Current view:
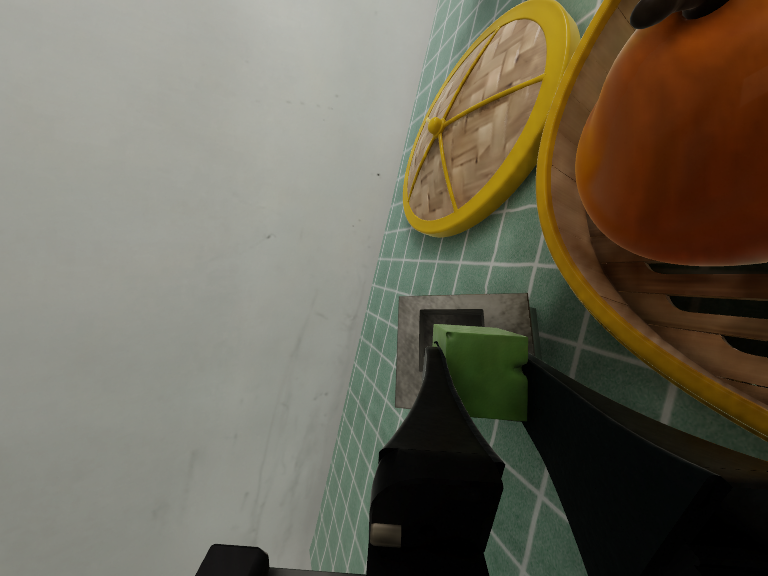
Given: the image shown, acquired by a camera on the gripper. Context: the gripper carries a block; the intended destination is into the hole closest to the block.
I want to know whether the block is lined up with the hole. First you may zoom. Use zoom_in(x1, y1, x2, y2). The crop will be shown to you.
zoom_in(350, 250, 560, 460)
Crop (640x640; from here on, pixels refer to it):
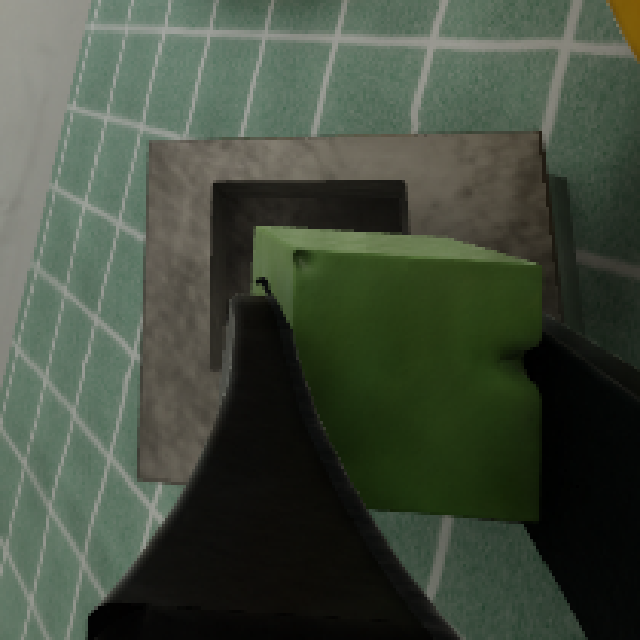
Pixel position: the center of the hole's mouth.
x=309, y=276
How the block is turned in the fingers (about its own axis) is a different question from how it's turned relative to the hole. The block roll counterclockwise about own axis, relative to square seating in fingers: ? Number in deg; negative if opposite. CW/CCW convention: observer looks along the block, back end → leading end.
-1
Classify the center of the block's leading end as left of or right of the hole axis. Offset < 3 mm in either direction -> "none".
Right
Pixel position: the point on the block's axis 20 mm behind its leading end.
x=389, y=361
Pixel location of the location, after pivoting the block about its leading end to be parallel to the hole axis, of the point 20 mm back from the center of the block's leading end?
x=346, y=326
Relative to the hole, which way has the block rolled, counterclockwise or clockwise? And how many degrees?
3° clockwise
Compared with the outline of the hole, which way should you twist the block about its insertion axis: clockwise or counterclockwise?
Twist it counterclockwise.
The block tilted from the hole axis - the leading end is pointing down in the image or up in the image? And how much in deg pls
14° up
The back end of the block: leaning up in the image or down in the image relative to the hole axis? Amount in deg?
14° down
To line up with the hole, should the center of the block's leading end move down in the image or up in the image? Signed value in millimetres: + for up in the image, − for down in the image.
10
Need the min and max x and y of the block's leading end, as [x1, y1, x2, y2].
[243, 224, 449, 435]
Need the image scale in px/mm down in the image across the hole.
5.4
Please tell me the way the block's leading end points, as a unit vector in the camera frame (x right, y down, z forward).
[0.01, 0.05, 1.00]
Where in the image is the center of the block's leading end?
x=346, y=329
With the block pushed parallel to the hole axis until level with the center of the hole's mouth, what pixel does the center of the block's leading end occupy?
x=346, y=330
